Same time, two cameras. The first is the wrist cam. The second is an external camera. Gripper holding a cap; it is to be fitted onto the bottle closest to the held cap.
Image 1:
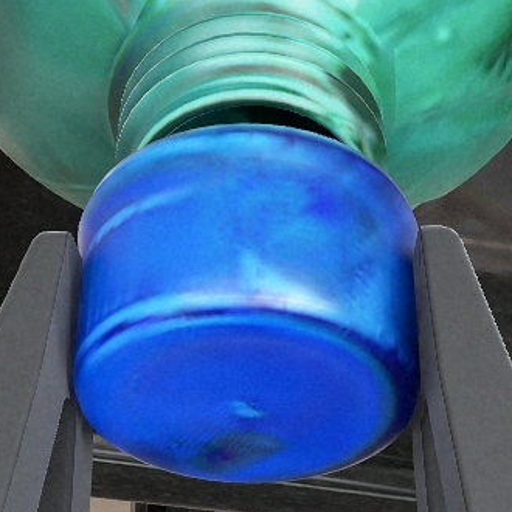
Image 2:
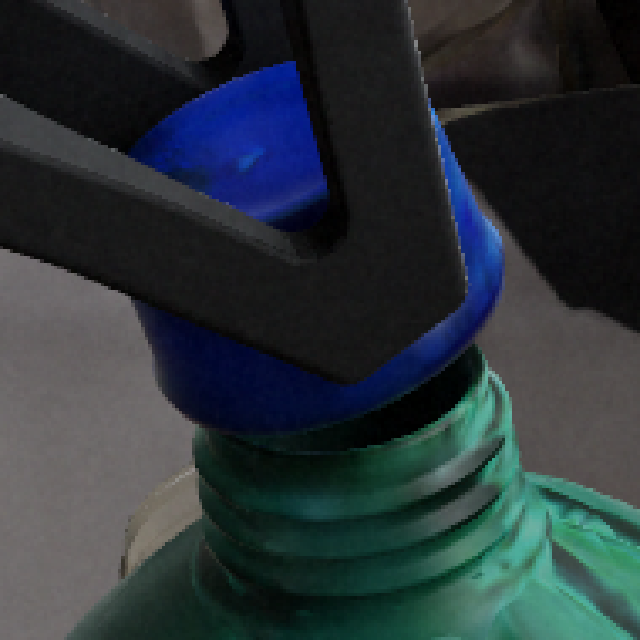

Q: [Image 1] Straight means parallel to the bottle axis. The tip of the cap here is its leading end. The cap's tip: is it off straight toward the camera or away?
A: Toward, by 12.1°.
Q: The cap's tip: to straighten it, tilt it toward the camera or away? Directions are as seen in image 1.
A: Away, by 12.1°.
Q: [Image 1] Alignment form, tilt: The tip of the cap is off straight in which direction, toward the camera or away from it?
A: The tip is off straight by 12.1° toward the camera.
